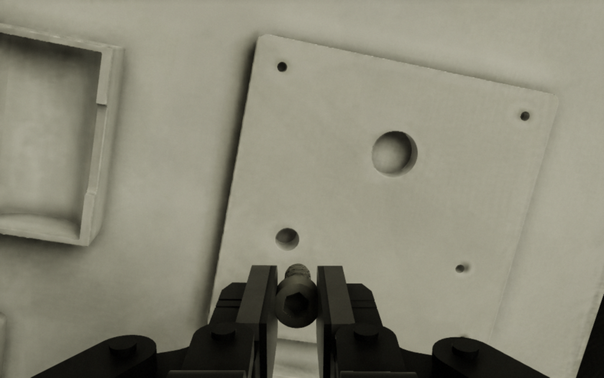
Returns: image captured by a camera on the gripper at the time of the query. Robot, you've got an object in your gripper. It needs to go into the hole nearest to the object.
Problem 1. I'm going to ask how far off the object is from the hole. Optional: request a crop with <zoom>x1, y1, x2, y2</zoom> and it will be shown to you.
<zoom>210, 230, 340, 360</zoom>
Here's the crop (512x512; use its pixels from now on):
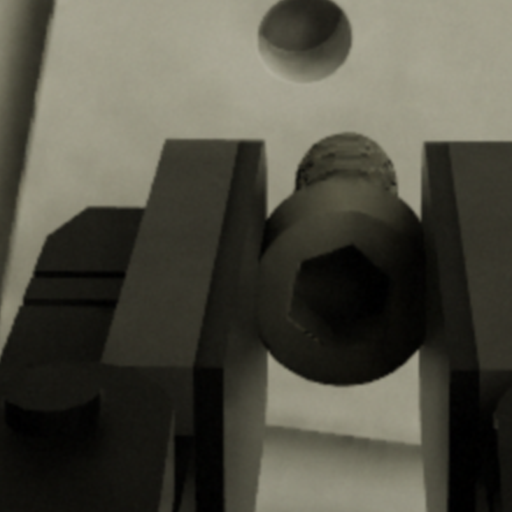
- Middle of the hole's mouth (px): (304, 39)
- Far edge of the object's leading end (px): (357, 229)
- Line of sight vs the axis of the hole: 19°
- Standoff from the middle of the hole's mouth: 34.3 mm
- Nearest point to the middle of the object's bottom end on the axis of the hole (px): (338, 178)

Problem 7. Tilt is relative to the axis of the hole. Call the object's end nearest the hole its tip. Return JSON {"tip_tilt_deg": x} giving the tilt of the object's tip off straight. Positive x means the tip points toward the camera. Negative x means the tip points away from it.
{"tip_tilt_deg": -7}

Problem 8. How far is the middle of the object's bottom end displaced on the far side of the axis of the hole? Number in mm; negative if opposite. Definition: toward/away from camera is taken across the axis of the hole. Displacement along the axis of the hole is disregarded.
0.5

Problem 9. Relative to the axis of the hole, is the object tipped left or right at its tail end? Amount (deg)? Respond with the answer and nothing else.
Left, 5°

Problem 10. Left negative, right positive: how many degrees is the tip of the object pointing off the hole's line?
5°
